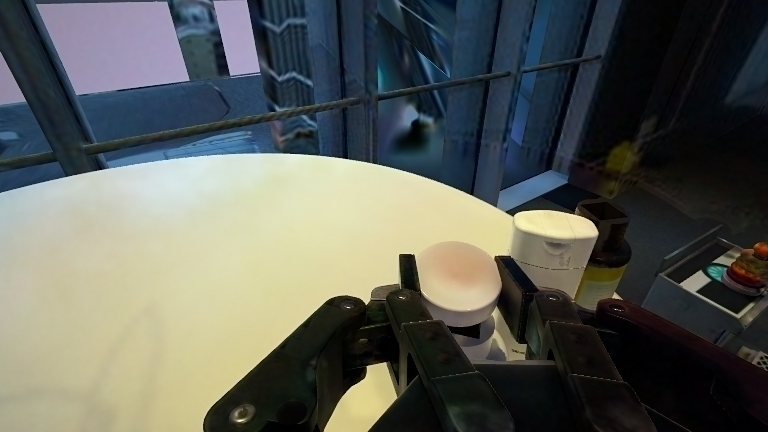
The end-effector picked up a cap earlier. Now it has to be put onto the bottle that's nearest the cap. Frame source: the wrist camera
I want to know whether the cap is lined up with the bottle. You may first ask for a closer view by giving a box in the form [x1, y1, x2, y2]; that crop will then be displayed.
[370, 220, 540, 390]
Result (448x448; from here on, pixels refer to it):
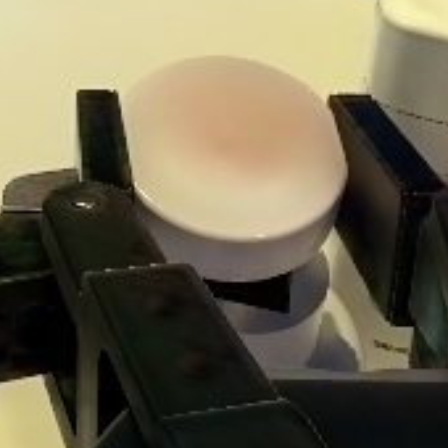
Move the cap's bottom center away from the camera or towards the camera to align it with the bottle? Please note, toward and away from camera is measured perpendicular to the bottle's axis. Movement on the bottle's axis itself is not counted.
away
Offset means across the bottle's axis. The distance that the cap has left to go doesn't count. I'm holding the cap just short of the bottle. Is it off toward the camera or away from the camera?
It's off toward the camera.
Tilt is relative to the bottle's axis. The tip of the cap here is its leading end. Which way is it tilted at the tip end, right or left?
left
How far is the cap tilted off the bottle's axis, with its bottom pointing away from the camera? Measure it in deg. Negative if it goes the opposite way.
10
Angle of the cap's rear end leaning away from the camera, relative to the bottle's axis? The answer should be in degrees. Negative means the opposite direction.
-10
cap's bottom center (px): (221, 181)
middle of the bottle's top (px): (237, 259)
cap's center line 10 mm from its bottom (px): (227, 146)
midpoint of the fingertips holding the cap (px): (217, 142)
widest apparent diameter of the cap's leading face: 233 px
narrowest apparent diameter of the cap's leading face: 182 px
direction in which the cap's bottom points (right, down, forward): [0.02, 0.74, 0.67]
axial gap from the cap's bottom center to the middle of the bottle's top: 2.4 cm
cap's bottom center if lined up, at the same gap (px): (250, 165)
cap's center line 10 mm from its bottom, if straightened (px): (226, 138)
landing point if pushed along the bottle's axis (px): (209, 276)
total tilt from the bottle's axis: 10°
